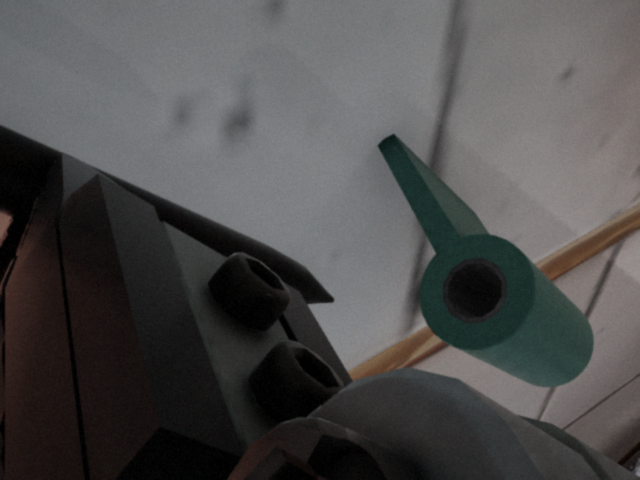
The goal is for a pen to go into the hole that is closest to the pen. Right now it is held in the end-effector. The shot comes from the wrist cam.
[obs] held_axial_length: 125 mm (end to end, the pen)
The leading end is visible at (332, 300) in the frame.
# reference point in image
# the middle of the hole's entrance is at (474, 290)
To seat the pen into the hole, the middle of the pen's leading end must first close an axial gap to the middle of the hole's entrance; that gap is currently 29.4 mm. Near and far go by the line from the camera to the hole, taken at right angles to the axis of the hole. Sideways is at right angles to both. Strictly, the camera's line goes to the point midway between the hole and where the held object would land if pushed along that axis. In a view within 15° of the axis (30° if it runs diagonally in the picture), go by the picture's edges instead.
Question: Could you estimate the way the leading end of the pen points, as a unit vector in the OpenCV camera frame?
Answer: [0.53, 0.27, 0.80]
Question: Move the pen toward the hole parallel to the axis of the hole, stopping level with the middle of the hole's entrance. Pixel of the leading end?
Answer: (397, 329)
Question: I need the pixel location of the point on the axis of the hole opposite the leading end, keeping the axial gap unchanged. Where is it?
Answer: (420, 251)
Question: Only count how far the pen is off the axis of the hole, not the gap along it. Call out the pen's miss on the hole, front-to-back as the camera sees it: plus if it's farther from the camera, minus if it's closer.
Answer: +11.2 mm
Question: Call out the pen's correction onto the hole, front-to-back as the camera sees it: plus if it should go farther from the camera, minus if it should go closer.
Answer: -11.2 mm
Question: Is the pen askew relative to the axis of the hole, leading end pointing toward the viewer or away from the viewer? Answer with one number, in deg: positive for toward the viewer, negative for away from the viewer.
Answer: 1
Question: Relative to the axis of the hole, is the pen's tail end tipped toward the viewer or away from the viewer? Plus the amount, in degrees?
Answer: away, 1 degree
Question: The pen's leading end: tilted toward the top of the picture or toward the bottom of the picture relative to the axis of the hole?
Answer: up
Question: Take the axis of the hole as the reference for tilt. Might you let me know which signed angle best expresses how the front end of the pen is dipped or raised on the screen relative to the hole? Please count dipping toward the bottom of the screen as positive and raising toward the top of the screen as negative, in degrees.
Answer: -2°
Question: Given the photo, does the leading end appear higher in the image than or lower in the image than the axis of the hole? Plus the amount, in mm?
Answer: lower, 15.7 mm
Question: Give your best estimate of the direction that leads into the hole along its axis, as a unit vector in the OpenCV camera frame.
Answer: [0.50, 0.29, 0.82]
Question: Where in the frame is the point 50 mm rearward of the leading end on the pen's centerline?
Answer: (138, 223)
